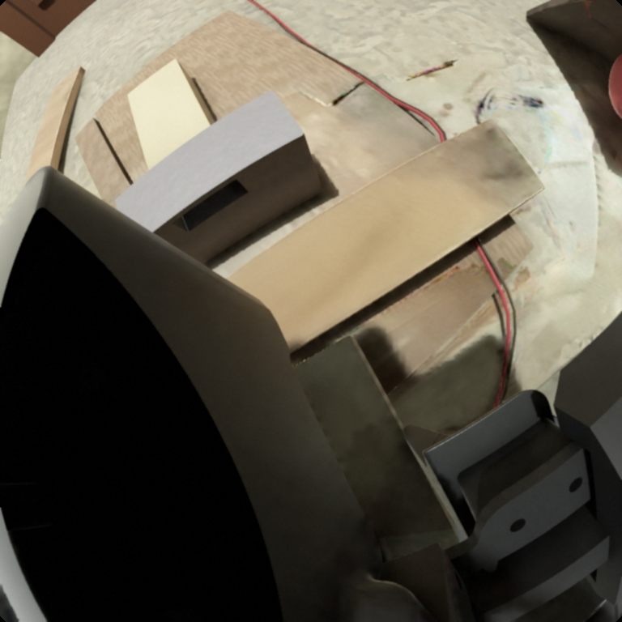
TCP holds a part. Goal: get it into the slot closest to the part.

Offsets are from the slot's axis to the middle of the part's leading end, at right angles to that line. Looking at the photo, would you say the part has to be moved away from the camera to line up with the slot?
Yes
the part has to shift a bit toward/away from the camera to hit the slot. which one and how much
away, 9.5 mm
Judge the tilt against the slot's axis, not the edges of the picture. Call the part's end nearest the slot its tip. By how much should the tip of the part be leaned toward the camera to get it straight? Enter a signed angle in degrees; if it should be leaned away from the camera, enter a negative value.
11.4°
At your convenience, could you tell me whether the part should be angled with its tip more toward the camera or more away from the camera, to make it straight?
Toward
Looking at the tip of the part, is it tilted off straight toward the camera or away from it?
Away
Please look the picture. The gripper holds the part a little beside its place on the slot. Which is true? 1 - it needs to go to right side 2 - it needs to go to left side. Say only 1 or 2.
2
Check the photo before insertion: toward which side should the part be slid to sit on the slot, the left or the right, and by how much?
The left, 11.3 mm
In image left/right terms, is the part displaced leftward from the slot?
No
